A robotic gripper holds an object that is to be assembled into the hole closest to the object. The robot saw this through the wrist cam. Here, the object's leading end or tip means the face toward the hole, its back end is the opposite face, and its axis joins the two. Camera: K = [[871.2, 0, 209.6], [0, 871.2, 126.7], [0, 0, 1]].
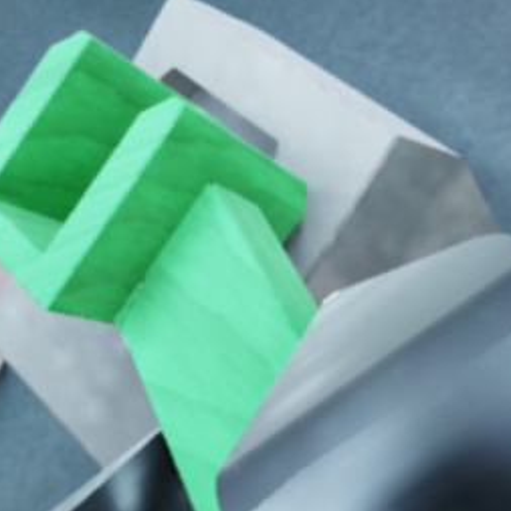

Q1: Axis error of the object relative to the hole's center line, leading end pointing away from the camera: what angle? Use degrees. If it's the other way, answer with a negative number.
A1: 1

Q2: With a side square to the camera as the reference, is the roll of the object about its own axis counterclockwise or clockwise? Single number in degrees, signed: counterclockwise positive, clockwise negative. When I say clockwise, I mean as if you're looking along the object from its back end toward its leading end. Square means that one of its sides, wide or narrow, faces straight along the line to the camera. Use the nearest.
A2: -13

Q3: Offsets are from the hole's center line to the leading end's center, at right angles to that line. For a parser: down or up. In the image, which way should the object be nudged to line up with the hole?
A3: up

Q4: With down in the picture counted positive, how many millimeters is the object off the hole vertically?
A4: 5.9 mm

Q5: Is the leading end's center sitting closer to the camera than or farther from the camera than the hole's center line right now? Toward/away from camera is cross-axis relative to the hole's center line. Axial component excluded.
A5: Closer

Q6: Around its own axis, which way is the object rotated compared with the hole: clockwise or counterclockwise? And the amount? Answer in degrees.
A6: 1° counterclockwise

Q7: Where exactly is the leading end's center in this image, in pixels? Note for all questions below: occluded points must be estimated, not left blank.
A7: [214, 227]

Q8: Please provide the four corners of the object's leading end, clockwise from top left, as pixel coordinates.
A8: [215, 119], [319, 192], [212, 346], [118, 259]

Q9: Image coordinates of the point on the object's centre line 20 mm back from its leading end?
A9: [145, 197]

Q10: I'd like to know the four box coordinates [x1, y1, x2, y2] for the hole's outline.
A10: [75, 61, 287, 320]

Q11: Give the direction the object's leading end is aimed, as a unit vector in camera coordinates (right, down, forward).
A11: [0.48, 0.31, 0.82]

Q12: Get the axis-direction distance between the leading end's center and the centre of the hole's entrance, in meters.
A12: 0.0047

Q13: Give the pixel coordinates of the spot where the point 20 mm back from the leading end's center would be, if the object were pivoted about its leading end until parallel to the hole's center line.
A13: [139, 223]

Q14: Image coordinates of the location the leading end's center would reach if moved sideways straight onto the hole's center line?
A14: [158, 185]

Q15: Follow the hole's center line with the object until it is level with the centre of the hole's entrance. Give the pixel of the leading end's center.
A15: [229, 228]
